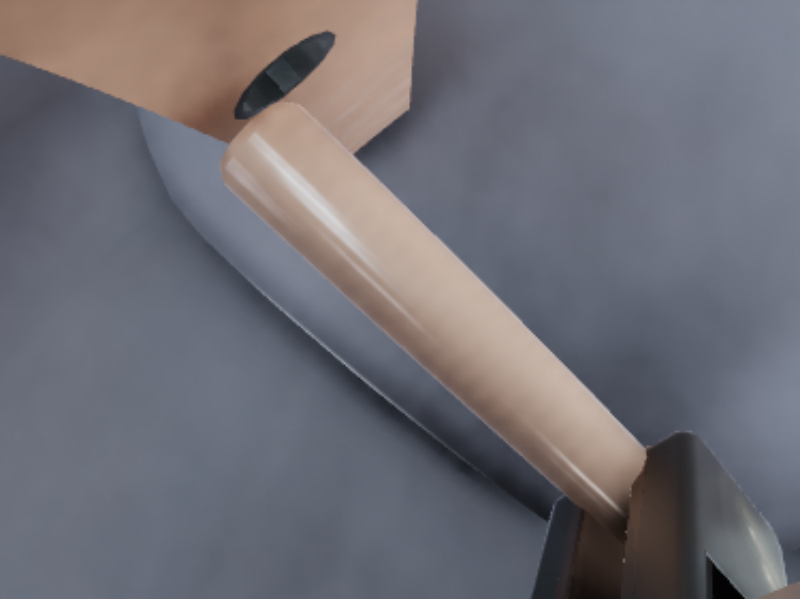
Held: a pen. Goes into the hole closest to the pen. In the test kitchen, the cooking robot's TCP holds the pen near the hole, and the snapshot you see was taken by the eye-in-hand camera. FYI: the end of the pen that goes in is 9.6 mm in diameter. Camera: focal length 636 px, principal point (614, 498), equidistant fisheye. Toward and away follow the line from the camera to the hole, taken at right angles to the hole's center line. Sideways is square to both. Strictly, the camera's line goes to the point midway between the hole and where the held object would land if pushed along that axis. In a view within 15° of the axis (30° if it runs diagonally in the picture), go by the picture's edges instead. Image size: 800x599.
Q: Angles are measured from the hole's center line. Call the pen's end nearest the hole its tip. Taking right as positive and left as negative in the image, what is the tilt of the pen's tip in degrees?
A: -5°

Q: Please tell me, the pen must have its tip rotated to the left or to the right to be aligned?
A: To the right.

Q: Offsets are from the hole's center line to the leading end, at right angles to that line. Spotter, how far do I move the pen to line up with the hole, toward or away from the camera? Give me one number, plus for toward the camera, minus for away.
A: -7.9 mm

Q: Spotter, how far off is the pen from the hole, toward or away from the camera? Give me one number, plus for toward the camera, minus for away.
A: +7.9 mm

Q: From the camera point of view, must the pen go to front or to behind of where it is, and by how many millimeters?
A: To behind, 7.9 mm

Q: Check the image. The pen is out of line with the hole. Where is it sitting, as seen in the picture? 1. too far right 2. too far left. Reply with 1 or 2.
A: 2

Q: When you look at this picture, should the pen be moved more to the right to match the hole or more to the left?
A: right
